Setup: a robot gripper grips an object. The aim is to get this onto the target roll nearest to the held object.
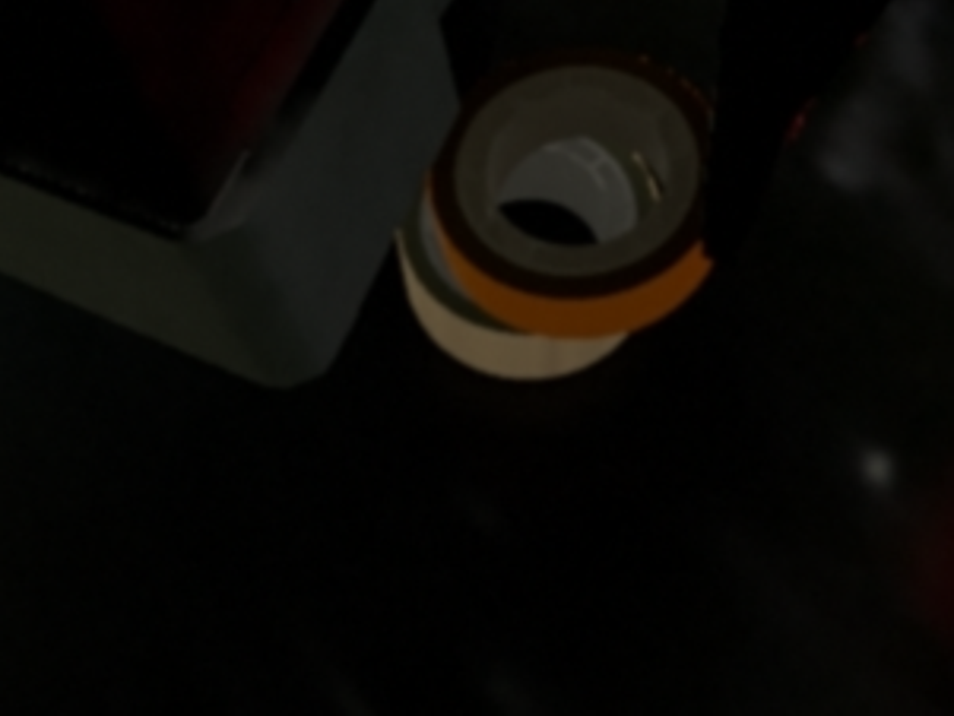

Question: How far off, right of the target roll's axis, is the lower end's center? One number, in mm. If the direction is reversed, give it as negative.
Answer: 8.1
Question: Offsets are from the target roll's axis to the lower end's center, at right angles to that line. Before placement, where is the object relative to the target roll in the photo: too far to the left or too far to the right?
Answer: It's too far to the right.
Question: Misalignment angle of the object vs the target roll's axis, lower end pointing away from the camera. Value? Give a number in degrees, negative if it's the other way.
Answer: -2
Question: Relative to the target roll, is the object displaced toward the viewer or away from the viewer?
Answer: Toward the viewer
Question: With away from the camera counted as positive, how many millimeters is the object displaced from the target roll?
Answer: -5.8 mm
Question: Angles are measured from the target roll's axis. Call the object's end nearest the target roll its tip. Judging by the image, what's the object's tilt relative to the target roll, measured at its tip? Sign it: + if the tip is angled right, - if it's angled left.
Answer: 5°
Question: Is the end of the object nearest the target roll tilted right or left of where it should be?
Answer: right
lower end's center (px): (581, 209)
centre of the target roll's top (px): (528, 215)
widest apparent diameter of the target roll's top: 264 px
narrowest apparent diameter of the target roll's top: 231 px
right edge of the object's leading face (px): (724, 206)
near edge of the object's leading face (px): (579, 341)
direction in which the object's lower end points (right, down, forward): [0.22, 0.53, 0.82]
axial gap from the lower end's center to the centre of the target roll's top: 12.9 mm
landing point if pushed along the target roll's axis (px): (578, 249)
